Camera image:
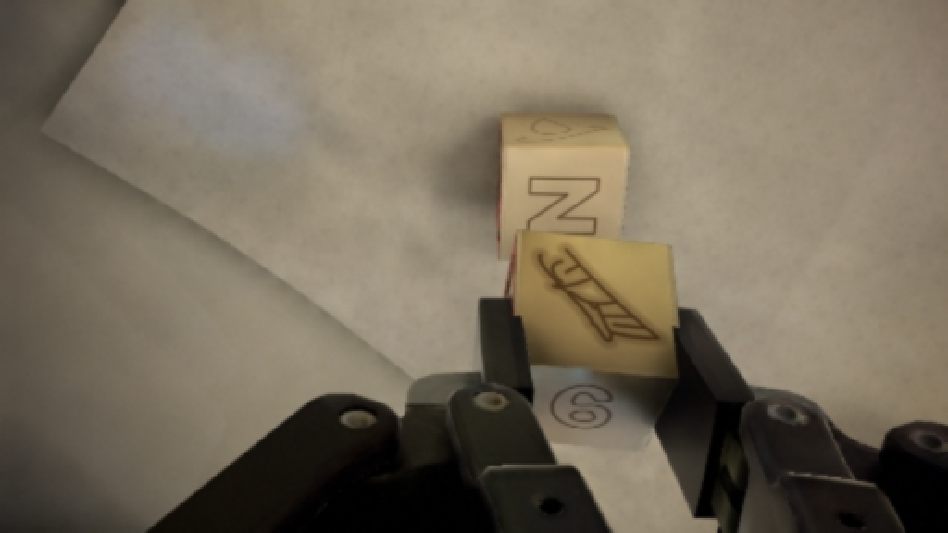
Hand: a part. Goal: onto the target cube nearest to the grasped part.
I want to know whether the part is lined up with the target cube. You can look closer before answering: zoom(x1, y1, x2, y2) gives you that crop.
zoom(440, 0, 860, 420)
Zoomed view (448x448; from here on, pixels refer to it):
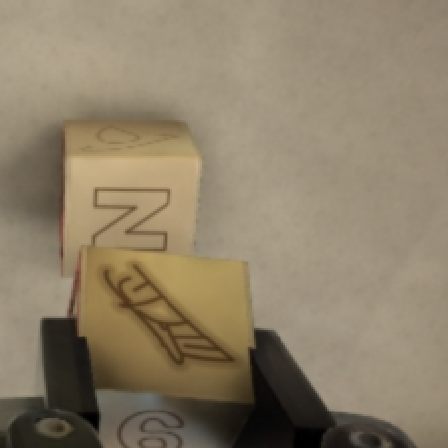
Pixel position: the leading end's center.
(149, 299)
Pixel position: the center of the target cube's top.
(130, 220)
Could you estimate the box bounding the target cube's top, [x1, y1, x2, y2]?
[61, 154, 204, 281]
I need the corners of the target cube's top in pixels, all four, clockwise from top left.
(65, 154), (204, 157), (191, 281), (61, 279)
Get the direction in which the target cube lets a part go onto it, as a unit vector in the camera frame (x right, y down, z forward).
[0.01, -0.43, 0.90]
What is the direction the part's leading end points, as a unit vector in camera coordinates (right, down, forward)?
[0.06, -0.80, 0.60]
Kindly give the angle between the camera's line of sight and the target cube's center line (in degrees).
22
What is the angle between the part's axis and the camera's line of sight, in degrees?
54
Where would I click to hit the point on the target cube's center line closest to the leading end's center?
(146, 288)
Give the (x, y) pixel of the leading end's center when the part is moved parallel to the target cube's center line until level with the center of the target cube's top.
(133, 229)
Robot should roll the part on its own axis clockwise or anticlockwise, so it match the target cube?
anticlockwise
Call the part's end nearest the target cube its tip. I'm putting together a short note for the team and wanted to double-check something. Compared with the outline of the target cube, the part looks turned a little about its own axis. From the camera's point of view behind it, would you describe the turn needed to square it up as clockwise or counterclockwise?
Counterclockwise
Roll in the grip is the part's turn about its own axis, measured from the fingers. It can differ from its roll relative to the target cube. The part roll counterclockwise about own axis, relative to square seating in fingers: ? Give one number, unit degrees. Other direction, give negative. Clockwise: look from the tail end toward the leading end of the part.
0
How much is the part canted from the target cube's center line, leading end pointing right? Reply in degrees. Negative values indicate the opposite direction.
10
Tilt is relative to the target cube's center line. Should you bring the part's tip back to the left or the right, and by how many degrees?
The left, 10°
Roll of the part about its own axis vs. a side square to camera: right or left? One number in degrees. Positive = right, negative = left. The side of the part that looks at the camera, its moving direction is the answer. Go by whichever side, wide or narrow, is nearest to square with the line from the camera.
11
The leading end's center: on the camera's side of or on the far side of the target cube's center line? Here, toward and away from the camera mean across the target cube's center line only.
far side
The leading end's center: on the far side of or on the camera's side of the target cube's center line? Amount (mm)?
2.4 mm to the far side
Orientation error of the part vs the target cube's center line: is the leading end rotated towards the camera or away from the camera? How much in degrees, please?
26° towards
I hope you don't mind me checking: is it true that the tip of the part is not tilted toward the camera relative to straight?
No
